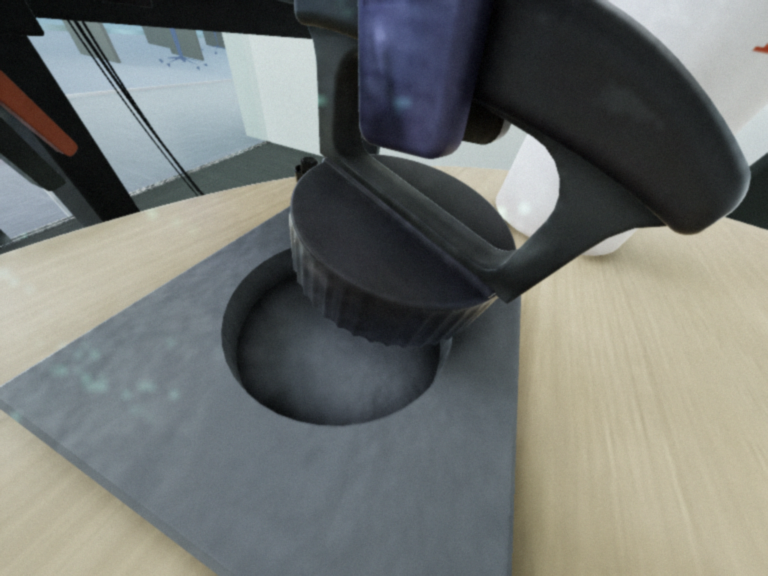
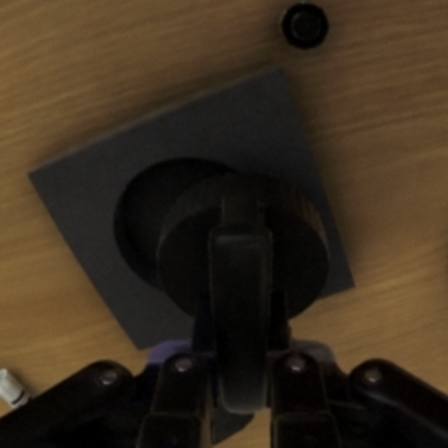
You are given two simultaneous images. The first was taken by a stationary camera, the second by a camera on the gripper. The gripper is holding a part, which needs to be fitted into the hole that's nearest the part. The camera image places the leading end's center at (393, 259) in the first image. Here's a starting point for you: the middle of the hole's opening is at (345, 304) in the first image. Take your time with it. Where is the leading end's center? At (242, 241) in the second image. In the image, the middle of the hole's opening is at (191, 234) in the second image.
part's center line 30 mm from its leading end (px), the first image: (420, 183)
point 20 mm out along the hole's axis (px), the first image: (347, 259)
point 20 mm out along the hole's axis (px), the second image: (187, 259)
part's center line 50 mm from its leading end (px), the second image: (242, 332)
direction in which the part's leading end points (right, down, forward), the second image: [-0.01, -0.50, 0.86]
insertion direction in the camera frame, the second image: [-0.02, -0.38, 0.92]
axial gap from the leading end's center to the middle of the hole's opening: 7.7 mm
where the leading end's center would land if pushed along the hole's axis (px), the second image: (242, 232)
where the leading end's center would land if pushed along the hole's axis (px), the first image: (389, 274)
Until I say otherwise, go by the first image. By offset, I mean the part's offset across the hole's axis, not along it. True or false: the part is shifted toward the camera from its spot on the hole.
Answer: False
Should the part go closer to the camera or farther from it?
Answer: Closer
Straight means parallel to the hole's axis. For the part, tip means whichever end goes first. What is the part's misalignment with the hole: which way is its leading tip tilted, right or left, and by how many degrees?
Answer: Left, 5.2 degrees
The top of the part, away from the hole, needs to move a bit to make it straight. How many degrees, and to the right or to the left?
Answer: 5.2° to the left
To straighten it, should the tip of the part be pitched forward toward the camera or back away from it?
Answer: The tip should be pitched forward toward the camera.
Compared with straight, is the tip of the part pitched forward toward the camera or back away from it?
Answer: The tip is pitched back away from the camera.
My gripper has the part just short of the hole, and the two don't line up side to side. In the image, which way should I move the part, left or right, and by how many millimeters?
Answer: Left, 14.3 mm
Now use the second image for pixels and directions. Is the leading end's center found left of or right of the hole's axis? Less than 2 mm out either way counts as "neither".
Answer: right
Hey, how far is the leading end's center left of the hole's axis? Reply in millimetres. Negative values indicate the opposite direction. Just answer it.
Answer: -22.4
